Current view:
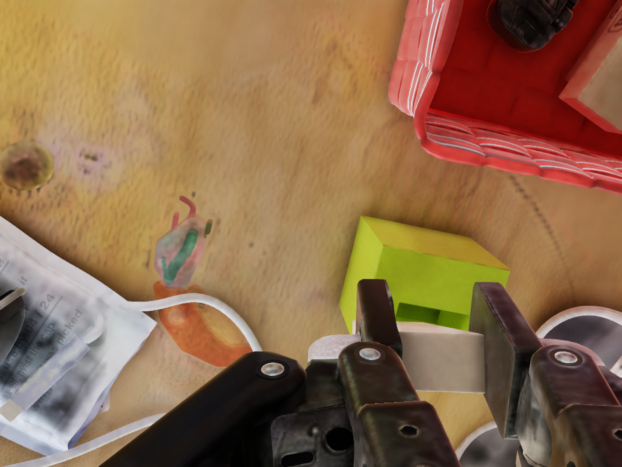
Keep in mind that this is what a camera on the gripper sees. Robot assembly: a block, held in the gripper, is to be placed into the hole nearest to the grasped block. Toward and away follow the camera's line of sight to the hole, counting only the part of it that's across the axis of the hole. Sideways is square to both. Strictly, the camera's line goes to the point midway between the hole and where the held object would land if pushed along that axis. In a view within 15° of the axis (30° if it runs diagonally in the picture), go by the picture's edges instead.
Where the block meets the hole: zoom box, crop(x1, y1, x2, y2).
crop(210, 177, 500, 467)
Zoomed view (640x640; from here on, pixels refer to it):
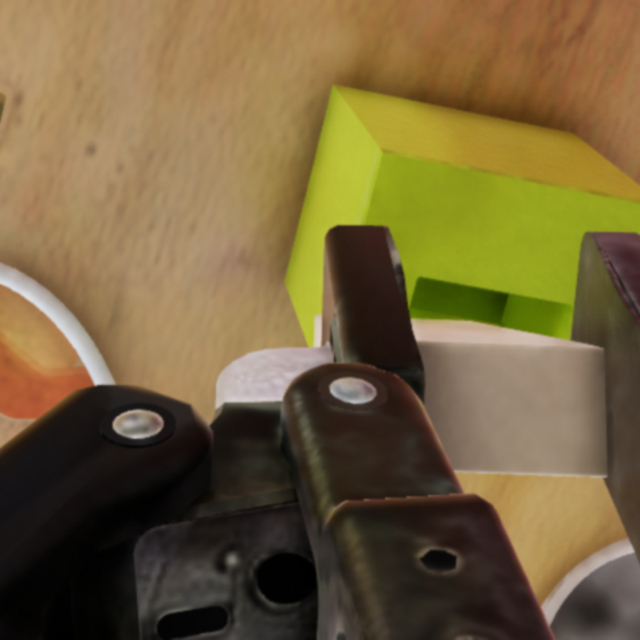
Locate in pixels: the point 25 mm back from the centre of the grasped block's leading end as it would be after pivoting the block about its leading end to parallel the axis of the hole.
(426, 432)
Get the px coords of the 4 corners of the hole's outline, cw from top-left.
(417, 276), (573, 305), (548, 391), (394, 363)
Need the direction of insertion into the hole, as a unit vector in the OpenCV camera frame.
[-0.09, -0.24, 0.97]
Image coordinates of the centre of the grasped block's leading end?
(391, 361)
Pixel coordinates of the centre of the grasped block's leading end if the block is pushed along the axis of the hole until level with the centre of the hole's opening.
(384, 346)
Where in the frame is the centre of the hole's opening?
(483, 334)
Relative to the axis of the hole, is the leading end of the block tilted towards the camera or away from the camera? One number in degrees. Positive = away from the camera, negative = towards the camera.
18.3
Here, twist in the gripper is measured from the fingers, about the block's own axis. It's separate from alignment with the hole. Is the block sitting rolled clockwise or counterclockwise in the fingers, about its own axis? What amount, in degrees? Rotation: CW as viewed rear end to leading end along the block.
1.1° clockwise
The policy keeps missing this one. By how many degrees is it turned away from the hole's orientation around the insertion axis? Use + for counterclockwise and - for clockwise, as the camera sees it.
9.1°
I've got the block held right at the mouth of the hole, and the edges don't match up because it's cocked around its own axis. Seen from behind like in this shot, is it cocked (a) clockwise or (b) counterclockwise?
b
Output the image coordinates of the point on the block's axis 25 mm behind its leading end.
(418, 373)
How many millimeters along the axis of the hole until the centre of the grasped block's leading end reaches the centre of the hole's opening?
5.8 mm
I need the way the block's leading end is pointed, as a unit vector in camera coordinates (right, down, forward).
[-0.04, 0.09, 0.99]
